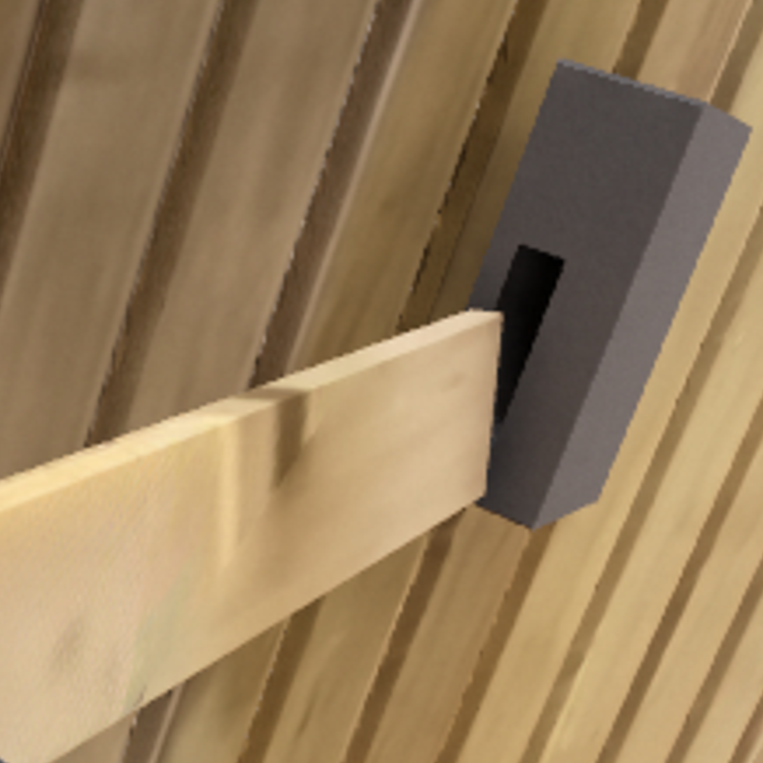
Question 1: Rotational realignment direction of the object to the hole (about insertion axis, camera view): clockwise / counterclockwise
clockwise

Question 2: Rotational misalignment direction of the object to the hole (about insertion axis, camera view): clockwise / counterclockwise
counterclockwise

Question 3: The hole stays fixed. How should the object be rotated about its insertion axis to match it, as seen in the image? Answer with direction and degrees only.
clockwise 14 degrees

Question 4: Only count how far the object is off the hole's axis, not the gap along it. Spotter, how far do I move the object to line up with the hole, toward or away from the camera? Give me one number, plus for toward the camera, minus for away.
+5 mm

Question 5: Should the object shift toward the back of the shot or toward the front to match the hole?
Toward the front

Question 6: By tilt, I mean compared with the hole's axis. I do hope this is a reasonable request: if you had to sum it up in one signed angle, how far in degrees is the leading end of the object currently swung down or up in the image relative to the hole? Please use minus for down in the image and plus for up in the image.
+7°

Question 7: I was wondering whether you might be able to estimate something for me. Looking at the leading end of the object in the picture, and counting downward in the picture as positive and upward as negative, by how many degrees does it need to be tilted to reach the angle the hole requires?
+7°

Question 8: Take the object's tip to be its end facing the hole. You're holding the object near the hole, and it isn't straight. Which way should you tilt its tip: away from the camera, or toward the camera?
away

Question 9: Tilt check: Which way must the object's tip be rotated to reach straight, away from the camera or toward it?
The tip must be rotated 6° away from the camera.

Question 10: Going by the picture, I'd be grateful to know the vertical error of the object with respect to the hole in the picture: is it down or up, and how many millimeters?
Down, 8 mm

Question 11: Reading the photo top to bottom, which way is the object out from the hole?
Toward the bottom

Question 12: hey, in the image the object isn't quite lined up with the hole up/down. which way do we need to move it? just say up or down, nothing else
up
